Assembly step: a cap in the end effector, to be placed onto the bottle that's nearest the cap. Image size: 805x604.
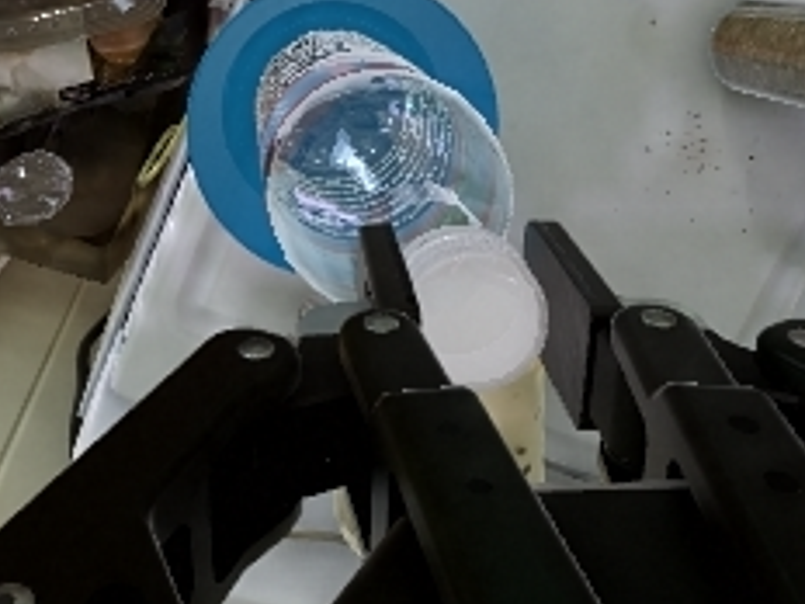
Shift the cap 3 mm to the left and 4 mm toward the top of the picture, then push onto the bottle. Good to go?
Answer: No. Swing the cap's rear end 4° to the right and 2° toward the bottom of the picture, pivoting on its leading end. Then make that move, and slide it straight on.
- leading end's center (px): [458, 295]
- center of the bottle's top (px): [432, 258]
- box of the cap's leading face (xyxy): [385, 224, 531, 364]
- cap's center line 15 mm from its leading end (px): [474, 324]
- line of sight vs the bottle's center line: 24°
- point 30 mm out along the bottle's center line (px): [474, 317]
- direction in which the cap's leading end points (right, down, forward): [0.01, -0.15, 0.99]
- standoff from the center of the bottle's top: 10 mm
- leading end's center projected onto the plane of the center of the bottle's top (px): [445, 277]
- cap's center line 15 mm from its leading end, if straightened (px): [481, 327]
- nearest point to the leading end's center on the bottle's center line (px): [444, 275]
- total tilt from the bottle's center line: 5°
